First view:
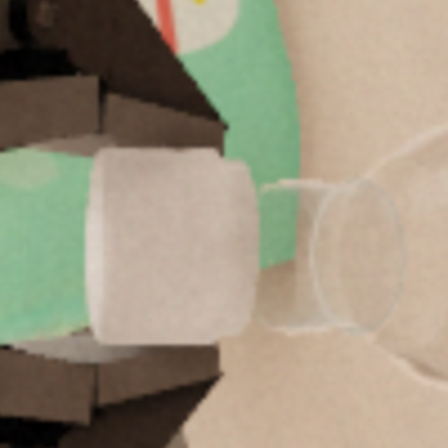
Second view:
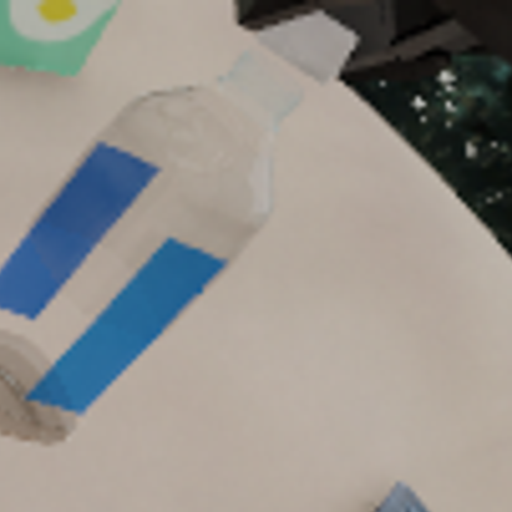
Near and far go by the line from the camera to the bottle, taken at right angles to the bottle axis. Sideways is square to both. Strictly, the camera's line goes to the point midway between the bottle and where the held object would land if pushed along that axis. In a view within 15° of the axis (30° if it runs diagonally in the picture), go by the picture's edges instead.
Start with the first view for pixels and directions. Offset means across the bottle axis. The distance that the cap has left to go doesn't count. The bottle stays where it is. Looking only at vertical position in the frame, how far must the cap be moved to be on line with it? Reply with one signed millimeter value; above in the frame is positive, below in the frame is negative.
-2 mm
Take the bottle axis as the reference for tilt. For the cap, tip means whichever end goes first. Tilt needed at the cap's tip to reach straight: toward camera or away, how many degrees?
Away, 14°
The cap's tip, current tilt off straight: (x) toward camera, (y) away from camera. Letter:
x
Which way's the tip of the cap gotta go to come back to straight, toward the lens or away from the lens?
Away
